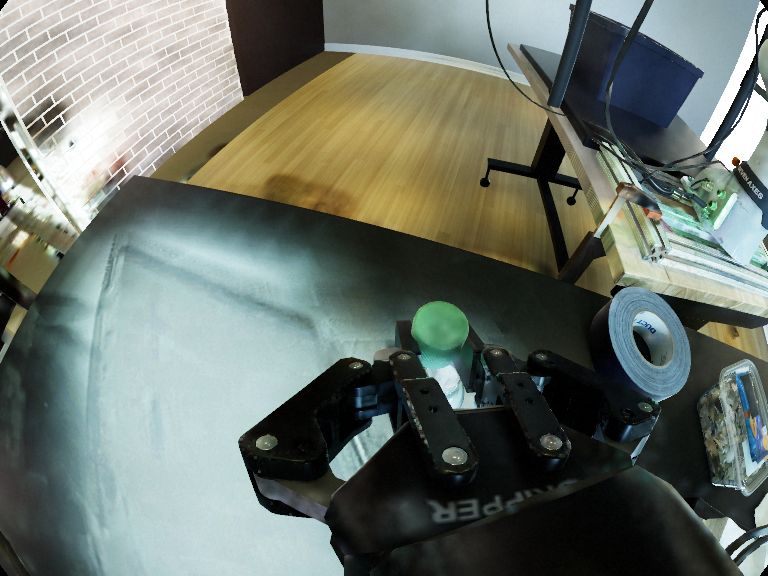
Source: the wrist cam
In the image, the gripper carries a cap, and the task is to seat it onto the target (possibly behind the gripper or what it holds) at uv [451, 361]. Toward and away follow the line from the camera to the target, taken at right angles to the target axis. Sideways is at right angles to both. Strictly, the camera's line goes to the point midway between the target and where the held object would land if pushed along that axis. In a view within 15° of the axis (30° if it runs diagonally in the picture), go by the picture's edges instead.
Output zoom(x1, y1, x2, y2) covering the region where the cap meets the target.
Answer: zoom(370, 250, 510, 390)
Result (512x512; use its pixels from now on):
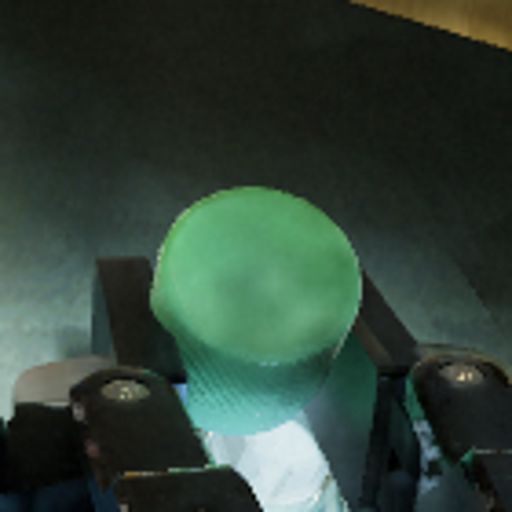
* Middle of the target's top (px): [297, 407]
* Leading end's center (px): [233, 352]
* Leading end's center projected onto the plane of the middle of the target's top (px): [211, 407]
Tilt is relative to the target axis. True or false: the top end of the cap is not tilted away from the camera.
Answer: False
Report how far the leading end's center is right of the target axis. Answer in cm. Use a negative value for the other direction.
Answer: -1.20
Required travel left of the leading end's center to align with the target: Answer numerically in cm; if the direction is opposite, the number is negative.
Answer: -1.20
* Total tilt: 3°
